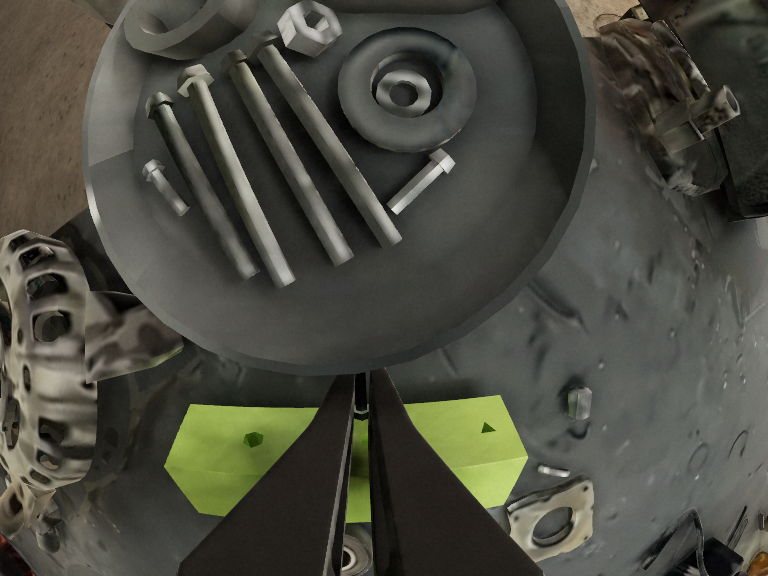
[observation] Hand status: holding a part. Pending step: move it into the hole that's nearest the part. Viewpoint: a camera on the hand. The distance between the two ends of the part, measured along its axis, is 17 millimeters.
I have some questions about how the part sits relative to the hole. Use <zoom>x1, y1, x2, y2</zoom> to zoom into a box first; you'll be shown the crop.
<zoom>310, 360, 420, 470</zoom>
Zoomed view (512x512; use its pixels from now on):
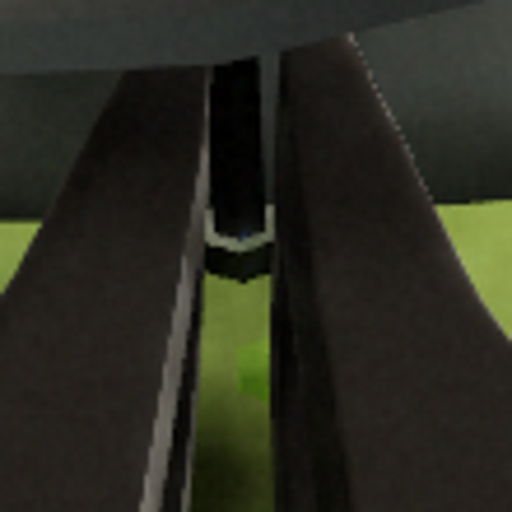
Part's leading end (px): (241, 260)
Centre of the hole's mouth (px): (284, 370)
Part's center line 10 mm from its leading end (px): (234, 135)
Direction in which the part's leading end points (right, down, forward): [0.02, 0.97, 0.24]
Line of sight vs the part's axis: 55°
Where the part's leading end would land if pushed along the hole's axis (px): (247, 347)
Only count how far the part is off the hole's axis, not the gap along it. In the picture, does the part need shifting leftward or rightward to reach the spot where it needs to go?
It needs shifting rightward.
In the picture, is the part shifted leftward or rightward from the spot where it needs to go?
It's shifted leftward.
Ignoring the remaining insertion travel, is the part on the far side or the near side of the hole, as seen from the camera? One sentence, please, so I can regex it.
It is on the far side.
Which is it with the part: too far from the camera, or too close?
Too far from the camera, 2.3 mm.
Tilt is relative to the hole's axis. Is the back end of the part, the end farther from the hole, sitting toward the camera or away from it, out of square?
Away from it
